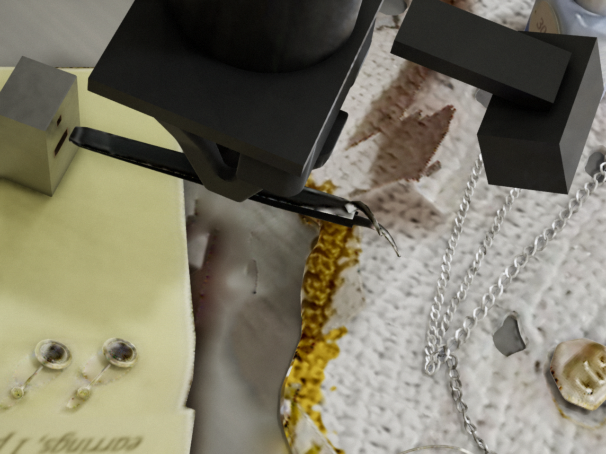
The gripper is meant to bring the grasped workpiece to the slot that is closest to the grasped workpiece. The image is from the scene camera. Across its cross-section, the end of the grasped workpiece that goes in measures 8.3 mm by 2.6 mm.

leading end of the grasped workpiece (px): (72, 133)
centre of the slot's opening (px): (61, 142)
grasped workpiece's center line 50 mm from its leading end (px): (201, 171)
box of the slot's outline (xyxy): [54, 129, 67, 155]
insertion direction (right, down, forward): [-0.93, -0.34, 0.11]
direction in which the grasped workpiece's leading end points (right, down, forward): [-0.94, -0.28, 0.21]
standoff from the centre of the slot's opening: 3.1 mm
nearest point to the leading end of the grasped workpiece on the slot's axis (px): (69, 145)
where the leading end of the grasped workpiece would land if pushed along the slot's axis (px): (64, 130)
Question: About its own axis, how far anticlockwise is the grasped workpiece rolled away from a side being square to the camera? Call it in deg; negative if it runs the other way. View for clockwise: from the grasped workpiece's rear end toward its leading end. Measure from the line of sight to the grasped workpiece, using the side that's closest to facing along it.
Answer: -30.9
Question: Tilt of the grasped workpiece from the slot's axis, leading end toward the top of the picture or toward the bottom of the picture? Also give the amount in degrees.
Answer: down, 3.7°
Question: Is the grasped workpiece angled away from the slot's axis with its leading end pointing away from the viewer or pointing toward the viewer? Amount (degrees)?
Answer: away, 5.7°
